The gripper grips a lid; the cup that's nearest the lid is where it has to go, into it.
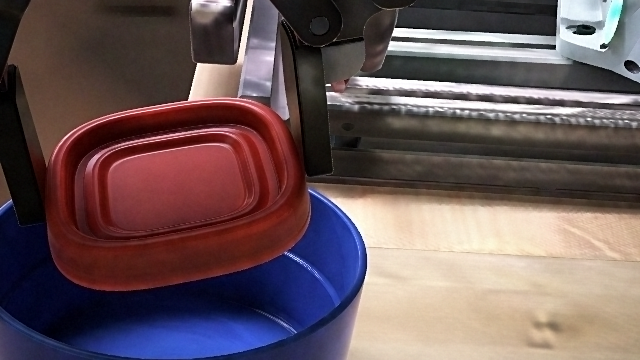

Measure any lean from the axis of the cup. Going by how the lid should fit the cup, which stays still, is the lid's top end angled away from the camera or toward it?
The top end is angled 7 degrees toward the camera.

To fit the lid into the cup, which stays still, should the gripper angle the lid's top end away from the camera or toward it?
Angle the top end 7 degrees away from the camera.

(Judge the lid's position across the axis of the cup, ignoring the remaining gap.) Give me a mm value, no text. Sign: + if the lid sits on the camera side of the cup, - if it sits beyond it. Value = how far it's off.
1.1

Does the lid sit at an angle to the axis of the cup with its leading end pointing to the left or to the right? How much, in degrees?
right, 8 degrees

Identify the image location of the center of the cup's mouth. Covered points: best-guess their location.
(173,244)

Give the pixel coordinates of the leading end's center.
(173,199)

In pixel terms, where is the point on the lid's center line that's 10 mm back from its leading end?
(167,168)

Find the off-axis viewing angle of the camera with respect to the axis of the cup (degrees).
59 degrees

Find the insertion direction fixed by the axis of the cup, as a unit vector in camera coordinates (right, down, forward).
[-0.07, 0.88, 0.47]

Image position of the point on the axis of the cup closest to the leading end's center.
(174,197)

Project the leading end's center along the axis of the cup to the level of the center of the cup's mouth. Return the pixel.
(173,246)
